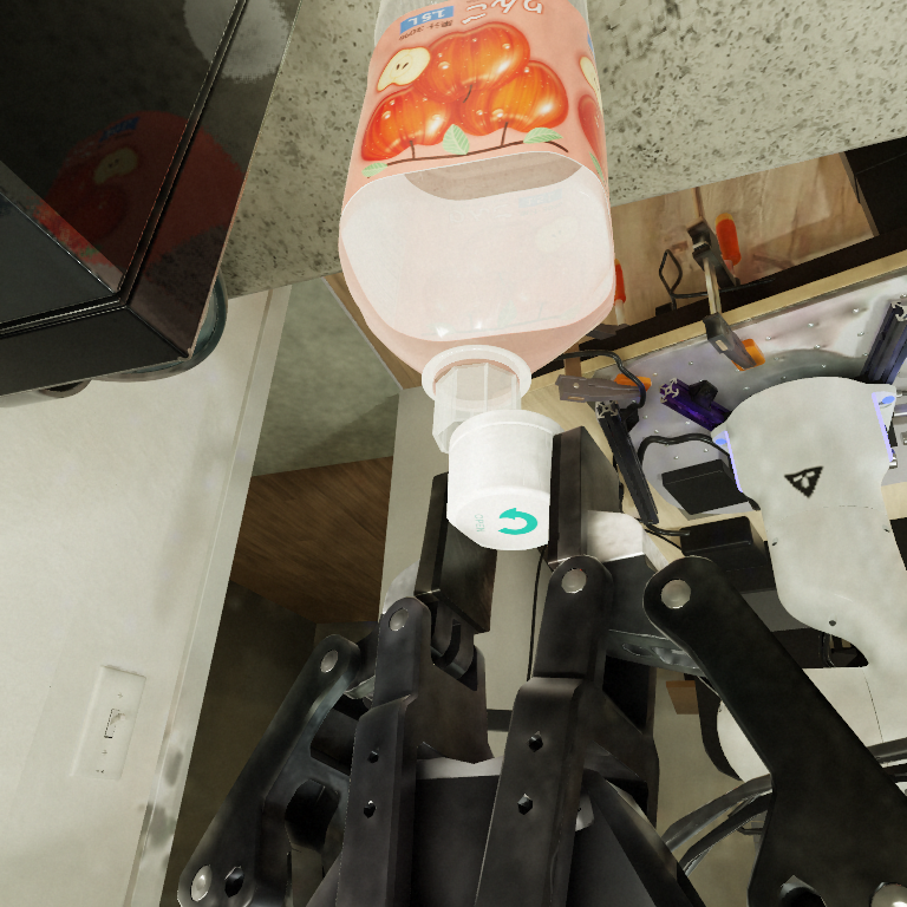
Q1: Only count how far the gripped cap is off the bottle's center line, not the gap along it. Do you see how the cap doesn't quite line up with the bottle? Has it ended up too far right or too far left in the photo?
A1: It's ended up too far right.
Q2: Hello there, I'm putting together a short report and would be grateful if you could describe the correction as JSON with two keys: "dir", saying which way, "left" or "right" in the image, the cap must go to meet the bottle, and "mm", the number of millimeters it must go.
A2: {"dir": "left", "mm": 8}
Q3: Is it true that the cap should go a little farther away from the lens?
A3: Yes
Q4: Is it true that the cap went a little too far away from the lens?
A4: No
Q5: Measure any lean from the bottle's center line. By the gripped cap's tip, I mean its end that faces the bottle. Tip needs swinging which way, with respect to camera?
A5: Toward the camera.
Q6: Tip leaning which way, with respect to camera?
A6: Away from the camera.
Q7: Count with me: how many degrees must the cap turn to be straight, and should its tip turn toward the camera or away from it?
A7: 7.2 degrees, toward the camera.
